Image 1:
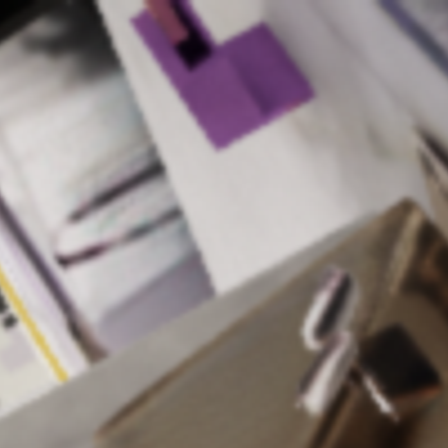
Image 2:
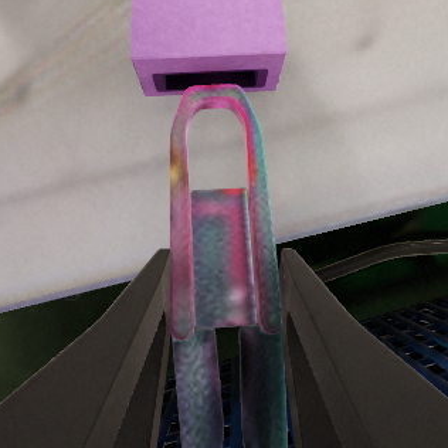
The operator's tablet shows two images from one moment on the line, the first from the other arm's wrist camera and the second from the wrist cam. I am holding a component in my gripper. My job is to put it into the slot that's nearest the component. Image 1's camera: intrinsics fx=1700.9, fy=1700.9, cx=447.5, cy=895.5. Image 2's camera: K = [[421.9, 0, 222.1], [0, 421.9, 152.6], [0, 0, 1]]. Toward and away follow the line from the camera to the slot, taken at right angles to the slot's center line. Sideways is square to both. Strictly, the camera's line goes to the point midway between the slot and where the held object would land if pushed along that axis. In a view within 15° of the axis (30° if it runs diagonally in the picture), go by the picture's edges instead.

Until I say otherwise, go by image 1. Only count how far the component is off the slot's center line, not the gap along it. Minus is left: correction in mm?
1.7 mm
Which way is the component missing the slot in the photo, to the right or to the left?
It's missing it to the left.
